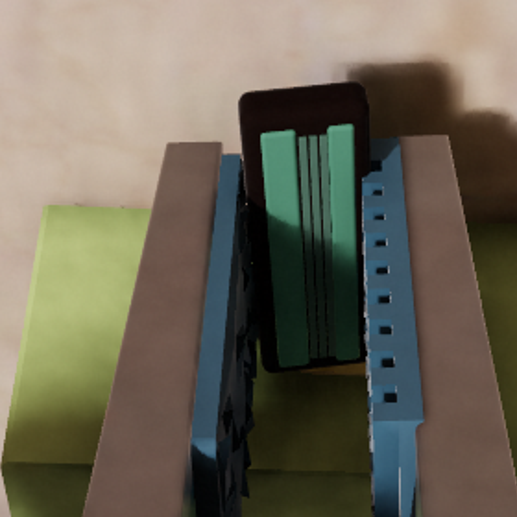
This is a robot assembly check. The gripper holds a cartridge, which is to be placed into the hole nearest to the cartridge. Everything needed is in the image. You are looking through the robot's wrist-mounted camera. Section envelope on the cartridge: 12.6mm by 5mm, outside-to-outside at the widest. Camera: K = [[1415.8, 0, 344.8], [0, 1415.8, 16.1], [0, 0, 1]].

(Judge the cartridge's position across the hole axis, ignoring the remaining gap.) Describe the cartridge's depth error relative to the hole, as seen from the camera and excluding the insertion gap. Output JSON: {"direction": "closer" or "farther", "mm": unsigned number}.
{"direction": "closer", "mm": 3.4}
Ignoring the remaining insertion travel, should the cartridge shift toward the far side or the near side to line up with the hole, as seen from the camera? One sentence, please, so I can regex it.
It should shift toward the far side.
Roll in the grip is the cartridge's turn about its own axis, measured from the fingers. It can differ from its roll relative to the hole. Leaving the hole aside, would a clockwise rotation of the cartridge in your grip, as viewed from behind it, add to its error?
No
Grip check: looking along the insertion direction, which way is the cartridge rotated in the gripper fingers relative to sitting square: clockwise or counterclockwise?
Counterclockwise
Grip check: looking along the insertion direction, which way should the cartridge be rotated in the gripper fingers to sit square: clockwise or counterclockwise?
Clockwise
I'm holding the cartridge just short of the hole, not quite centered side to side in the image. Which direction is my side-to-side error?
Leftward.
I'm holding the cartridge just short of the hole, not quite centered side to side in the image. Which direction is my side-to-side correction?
Rightward.
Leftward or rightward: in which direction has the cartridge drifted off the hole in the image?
Leftward
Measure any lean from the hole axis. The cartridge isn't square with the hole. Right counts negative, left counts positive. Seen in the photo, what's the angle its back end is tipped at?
7°
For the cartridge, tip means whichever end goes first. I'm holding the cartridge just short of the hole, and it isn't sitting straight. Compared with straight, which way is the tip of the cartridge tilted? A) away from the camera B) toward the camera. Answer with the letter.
B
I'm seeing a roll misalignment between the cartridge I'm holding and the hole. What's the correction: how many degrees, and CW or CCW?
6° CW
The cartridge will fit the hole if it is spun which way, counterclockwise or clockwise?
clockwise
